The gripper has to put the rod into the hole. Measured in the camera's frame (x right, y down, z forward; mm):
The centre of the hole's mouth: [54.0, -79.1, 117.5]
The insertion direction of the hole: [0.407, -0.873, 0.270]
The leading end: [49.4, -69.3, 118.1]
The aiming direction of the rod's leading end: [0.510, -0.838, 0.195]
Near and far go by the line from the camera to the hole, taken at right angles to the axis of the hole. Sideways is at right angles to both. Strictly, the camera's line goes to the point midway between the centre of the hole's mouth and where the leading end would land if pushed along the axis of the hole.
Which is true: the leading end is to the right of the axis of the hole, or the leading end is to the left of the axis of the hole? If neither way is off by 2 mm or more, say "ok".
ok

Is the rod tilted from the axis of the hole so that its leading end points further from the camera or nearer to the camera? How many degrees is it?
nearer, 3°

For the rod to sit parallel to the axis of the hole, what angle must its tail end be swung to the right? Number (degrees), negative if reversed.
7

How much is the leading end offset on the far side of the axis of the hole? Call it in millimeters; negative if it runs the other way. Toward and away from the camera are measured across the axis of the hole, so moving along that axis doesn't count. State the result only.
3.5
